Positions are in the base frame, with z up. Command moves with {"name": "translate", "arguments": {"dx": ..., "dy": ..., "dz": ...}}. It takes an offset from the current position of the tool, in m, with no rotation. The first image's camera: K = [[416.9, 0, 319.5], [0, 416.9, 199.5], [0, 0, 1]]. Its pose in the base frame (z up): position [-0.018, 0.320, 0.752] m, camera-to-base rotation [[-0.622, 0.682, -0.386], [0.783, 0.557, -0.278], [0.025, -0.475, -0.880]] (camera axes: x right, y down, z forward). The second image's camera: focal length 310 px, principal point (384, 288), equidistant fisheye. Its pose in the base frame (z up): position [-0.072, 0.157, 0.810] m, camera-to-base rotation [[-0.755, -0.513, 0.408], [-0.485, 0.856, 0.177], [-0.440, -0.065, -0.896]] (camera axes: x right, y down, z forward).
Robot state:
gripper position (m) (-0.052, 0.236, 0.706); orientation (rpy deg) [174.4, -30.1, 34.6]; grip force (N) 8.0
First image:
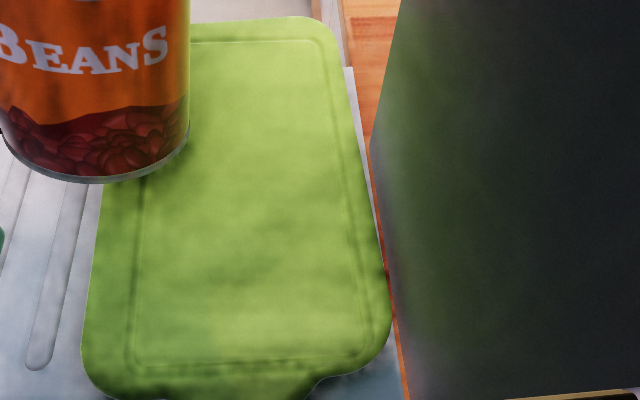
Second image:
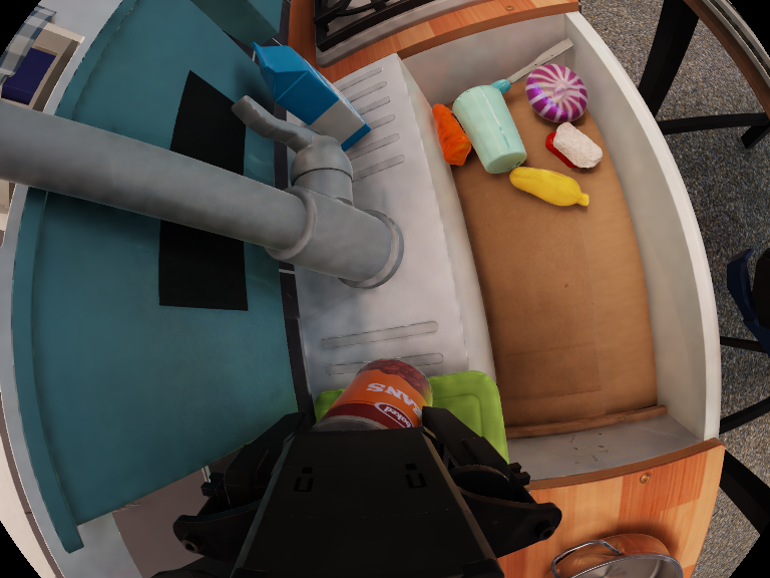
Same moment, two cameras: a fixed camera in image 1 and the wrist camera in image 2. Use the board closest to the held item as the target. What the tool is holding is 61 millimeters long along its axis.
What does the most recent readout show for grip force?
8.0 N
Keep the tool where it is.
{"name": "translate", "arguments": {"dx": 0.000, "dy": 0.000, "dz": 0.000}}
